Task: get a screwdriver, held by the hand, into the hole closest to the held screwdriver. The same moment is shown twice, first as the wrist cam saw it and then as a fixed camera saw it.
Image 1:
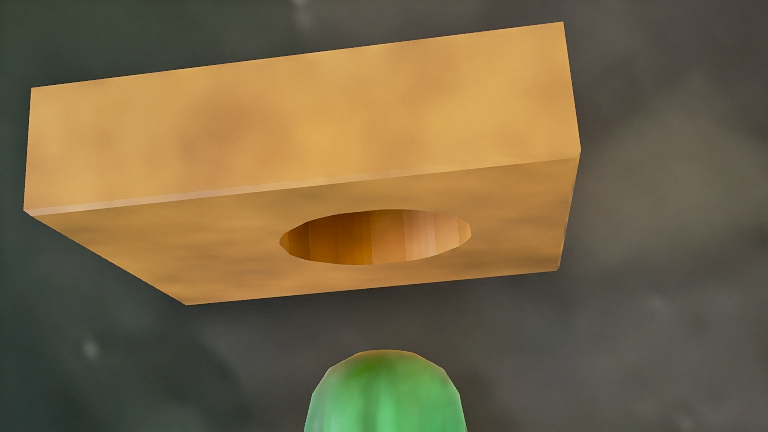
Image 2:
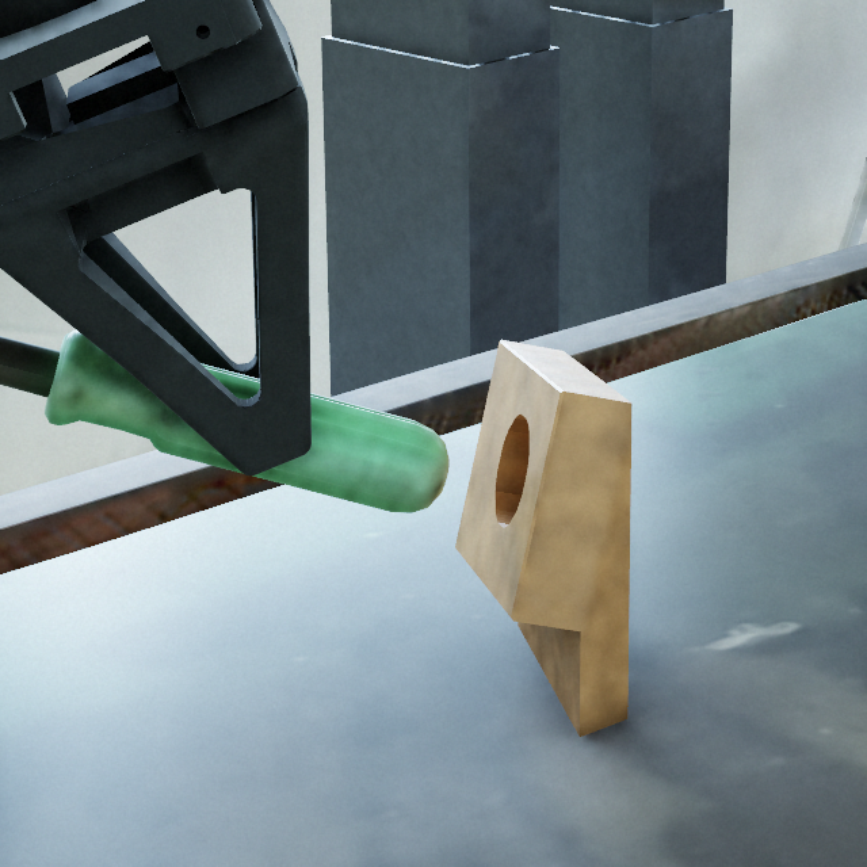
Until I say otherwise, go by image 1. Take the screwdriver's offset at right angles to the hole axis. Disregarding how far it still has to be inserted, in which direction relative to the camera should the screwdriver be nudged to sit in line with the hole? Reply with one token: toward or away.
toward
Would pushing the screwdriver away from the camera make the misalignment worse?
Yes
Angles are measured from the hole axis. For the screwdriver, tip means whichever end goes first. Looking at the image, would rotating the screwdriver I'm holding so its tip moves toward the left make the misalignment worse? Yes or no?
No
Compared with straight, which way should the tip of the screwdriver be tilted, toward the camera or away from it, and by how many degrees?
Toward the camera, 4°
